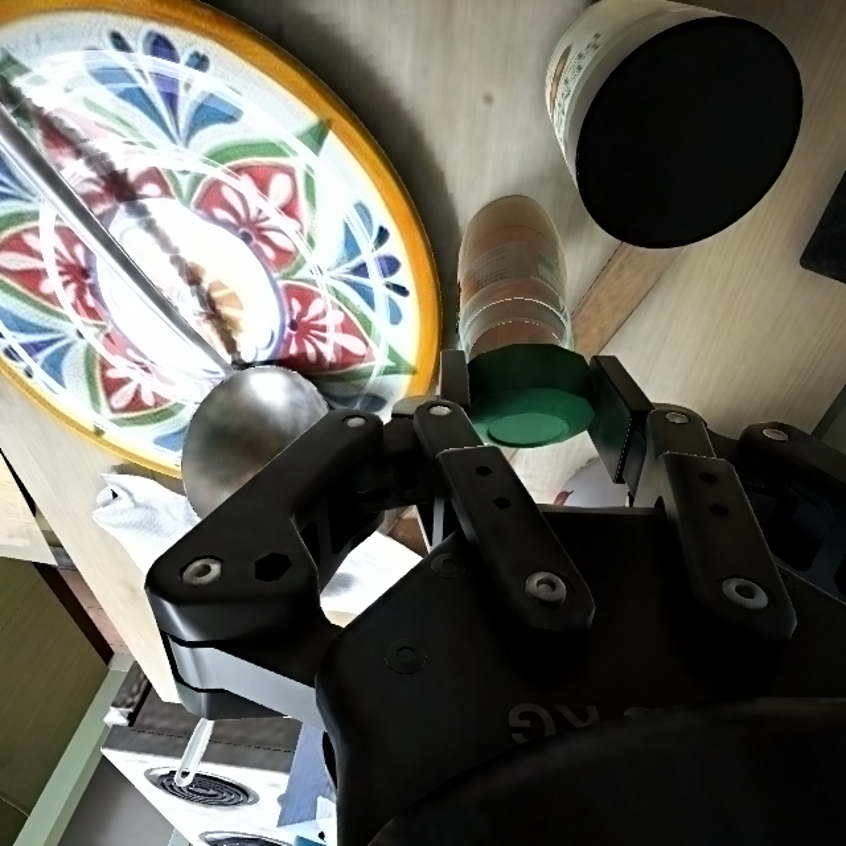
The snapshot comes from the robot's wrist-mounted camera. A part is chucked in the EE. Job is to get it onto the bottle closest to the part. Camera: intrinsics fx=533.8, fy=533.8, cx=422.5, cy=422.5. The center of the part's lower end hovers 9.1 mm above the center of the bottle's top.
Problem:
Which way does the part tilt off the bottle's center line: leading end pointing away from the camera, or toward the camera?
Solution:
toward
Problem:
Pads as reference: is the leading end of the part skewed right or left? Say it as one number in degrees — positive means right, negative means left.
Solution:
0
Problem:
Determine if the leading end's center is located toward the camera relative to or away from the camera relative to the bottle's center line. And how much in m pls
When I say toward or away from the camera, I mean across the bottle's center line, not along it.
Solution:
0.000 m
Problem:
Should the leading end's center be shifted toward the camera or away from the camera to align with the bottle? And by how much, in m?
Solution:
0.000 m
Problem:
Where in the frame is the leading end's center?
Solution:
x=522, y=380
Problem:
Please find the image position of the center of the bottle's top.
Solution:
x=515, y=364
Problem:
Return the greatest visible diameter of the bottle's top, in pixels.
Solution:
111
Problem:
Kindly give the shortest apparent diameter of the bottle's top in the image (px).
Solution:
91
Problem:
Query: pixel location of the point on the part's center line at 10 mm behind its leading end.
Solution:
x=524, y=409
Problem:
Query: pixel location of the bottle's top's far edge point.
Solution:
x=518, y=407
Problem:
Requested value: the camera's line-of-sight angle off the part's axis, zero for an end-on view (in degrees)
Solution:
59
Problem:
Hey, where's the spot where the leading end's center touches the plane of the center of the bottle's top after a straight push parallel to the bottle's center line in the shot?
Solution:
x=521, y=364
